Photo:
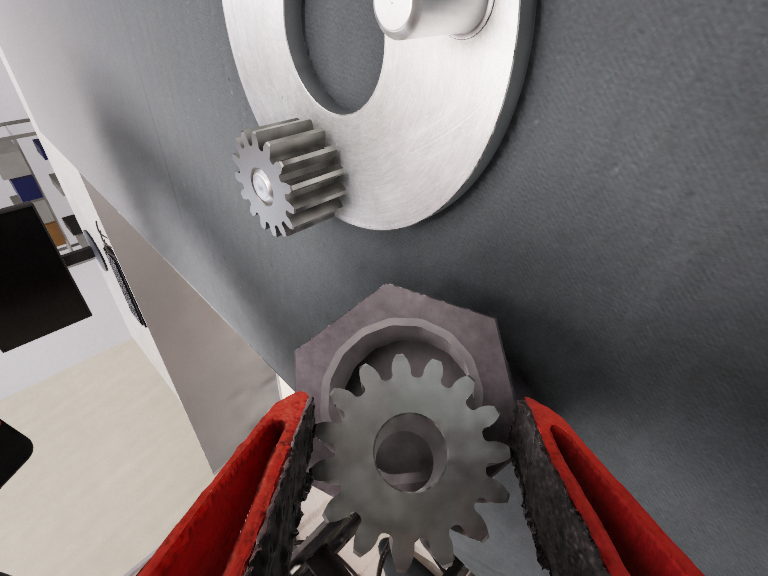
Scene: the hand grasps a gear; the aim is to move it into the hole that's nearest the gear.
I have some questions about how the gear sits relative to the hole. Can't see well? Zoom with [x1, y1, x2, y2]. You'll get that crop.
[210, 156, 630, 576]
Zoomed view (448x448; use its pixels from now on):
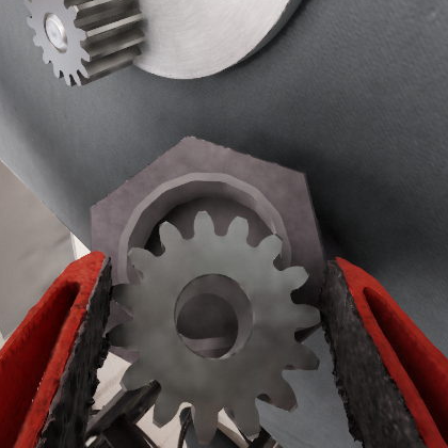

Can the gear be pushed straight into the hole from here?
Not yet. Tilt the gear's rear end 11.6 degrees left, pivoting on its leading end. Move the gear 3 mm left and 19 mm toward the top of the picture. Then slide it straight in.
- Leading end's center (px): (207, 325)
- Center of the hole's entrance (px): (201, 253)
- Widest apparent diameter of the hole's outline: 160 px
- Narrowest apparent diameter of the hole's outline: 153 px
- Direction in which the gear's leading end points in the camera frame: [-0.01, 0.45, 0.89]
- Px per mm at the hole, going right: 3.5
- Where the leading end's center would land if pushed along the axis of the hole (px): (211, 327)
